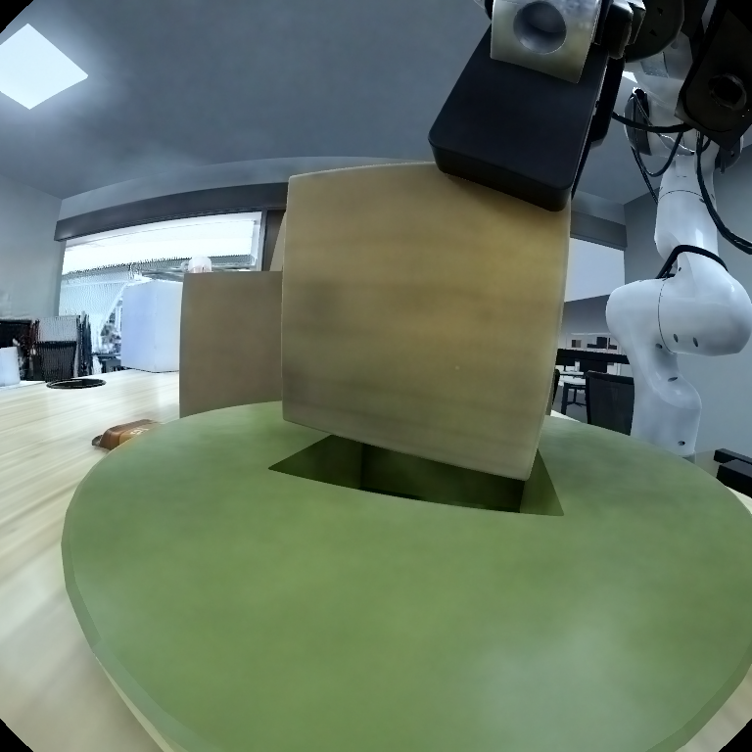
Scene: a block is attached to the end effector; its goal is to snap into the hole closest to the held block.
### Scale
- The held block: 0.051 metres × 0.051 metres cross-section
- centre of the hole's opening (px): (431, 451)
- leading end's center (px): (429, 409)
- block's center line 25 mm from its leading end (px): (439, 307)
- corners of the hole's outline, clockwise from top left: (266, 468), (364, 416), (532, 434), (565, 516)
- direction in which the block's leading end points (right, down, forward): [-0.06, 0.96, 0.27]
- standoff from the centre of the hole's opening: 8.0 mm
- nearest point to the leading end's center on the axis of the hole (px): (433, 417)
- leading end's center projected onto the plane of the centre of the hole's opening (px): (426, 440)
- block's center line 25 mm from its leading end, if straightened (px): (435, 307)

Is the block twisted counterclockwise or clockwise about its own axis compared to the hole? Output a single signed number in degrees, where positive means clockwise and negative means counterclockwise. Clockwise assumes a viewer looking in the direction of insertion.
5

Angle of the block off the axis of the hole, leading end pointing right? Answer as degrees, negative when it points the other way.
-2

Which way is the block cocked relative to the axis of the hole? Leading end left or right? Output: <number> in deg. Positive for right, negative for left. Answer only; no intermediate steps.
-2

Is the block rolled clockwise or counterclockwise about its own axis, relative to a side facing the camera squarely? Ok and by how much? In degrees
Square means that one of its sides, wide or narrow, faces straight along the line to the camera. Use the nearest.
14 degrees clockwise

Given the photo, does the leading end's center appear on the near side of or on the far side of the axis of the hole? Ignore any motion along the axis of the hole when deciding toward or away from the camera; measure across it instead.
far side

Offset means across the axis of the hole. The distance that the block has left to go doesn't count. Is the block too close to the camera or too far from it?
Too far

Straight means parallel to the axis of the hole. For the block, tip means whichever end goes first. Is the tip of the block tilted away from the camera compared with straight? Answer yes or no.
yes
